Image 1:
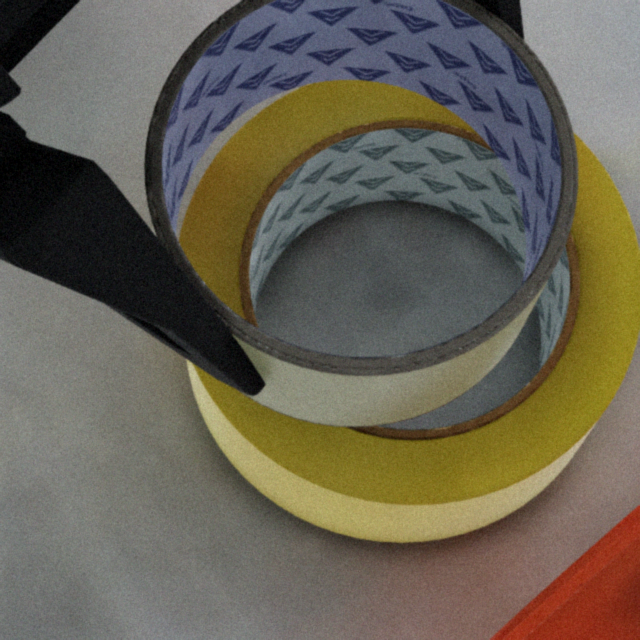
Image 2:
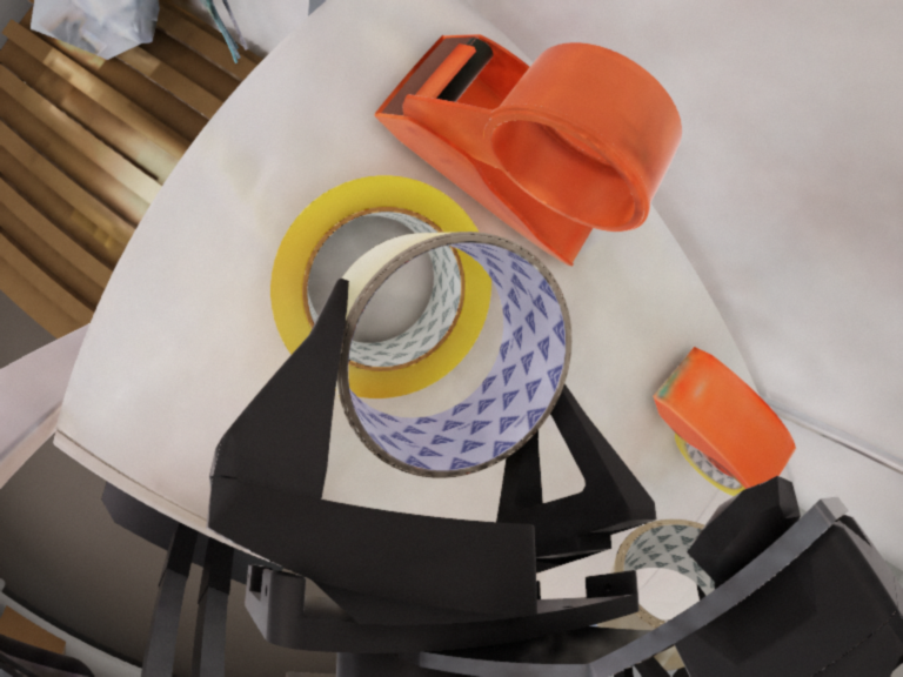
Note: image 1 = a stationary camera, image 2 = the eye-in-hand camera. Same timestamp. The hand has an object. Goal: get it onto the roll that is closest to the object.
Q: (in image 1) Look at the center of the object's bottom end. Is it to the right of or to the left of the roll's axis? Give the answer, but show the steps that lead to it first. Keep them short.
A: Leading end at (351, 241), roll at (409, 273)
Gap along the axis ≈ 32.5 mm
Pushed straight on, it lands at (345, 291)
Its miss has a component of 60.3 px to the left
Scale that way ≈ 4.24 px/mm
Offset = 60.3 / 4.24 = 14.2 mm
Final answer: left

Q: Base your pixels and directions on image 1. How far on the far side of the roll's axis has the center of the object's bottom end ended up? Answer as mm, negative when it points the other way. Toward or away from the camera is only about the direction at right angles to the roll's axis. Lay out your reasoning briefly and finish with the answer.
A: Image 1: leading end at (351, 241), roll at (409, 273)
Image 2: leading end at (423, 333), roll at (386, 291)
Let g be the gap along the axis, d the offset away from image 1's camera, and s the offset to the right in image 1
s ≈ -14.2 mm
In image 1 it looks 4.3 mm out along the axis: 0.36 g + 0.93 d + 0.05 s = 4.3
In image 2 it looks 22.5 mm out along the axis: 0.24 g - 0.68 d - 0.69 s = 22.5
Solving: g = 32.5 mm, d = -7.2 mm
Final answer: -7.2

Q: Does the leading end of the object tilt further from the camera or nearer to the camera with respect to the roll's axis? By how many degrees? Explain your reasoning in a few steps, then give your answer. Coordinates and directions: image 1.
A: Leading end at (351, 241)
30 mm back along its center line: (358, 192)
If it were straight, that would be at (357, 186)
The difference has a component of 5.9 px nearer to the camera
At about 4.62 px/mm, that's 5.9 / 4.62 = 1.3 mm
Its tail end leans asin(1.3 / 30) = 2° that way, so its leading end points further from the camera
Final answer: 2° further
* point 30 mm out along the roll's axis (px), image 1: (419, 226)
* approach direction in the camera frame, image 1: [-0.02, 0.32, 0.95]
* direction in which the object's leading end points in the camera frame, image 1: [-0.03, 0.28, 0.96]
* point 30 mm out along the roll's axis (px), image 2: (401, 302)
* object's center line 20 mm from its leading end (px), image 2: (440, 345)
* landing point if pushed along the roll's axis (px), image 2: (404, 317)
